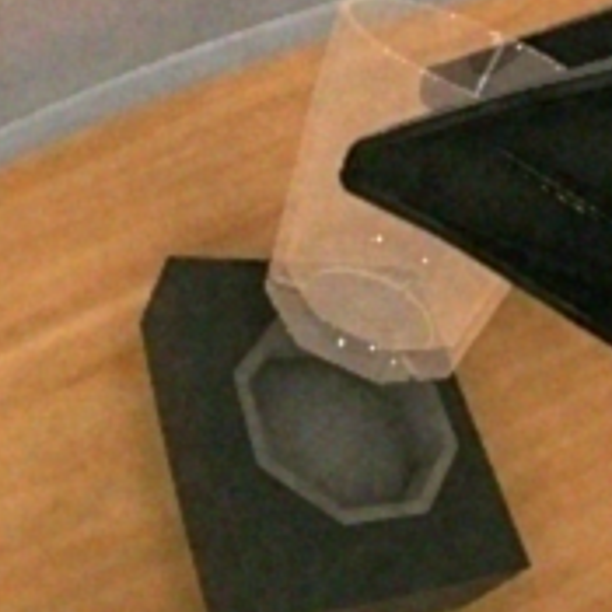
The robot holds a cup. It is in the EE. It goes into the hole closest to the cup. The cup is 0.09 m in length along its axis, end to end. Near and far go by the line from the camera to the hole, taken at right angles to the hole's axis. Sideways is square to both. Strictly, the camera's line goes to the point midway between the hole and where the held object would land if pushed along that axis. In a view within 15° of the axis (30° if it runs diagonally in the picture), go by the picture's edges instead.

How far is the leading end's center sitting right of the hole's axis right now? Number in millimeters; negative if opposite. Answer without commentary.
-16.0
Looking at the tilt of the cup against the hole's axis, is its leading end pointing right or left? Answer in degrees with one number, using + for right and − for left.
13
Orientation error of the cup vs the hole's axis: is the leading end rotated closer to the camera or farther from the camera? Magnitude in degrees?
10° closer
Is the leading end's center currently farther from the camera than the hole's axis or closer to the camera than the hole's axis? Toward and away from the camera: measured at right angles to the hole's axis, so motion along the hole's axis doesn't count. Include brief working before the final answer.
Leading end at (367, 314), hole at (351, 411)
Gap along the axis ≈ 25.0 mm
Pushed straight in, it lands at (333, 357)
Its miss has a component of 30.5 px farther from the camera
Scale that way ≈ 2.24 px/mm
Offset = 30.5 / 2.24 = 13.6 mm
=> farther
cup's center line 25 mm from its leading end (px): (395, 250)
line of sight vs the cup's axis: 58°
